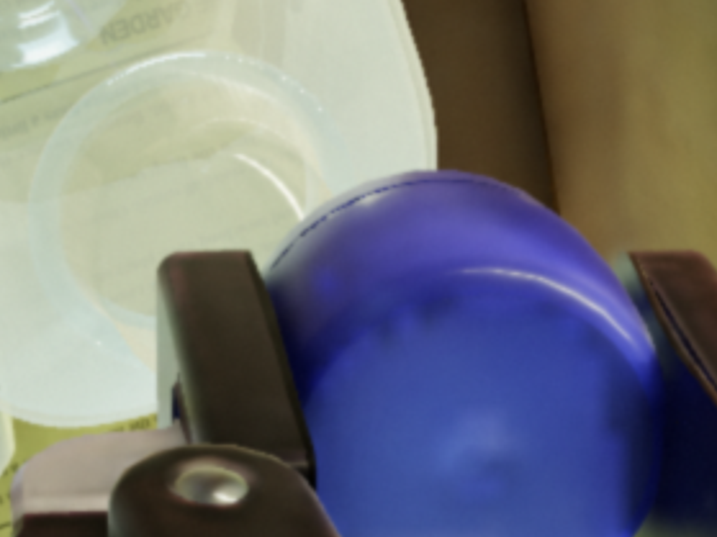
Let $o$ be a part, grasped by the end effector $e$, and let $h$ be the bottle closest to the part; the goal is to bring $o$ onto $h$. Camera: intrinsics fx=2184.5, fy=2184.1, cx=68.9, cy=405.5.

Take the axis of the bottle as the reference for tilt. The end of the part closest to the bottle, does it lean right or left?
It leans right.
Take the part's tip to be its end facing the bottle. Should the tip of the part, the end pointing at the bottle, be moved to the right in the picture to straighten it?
No
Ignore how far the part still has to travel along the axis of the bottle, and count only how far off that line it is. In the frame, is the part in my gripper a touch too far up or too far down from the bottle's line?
up
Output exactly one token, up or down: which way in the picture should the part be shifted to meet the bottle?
down
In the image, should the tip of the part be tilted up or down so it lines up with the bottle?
down
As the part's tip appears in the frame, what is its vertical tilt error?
Tip tilted up
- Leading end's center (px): (418, 336)
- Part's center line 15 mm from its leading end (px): (454, 419)
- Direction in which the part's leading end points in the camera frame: [-0.03, -0.43, 0.90]
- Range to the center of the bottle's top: 20.0 cm
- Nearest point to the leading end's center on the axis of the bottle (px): (307, 390)
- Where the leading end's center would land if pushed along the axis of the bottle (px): (329, 229)
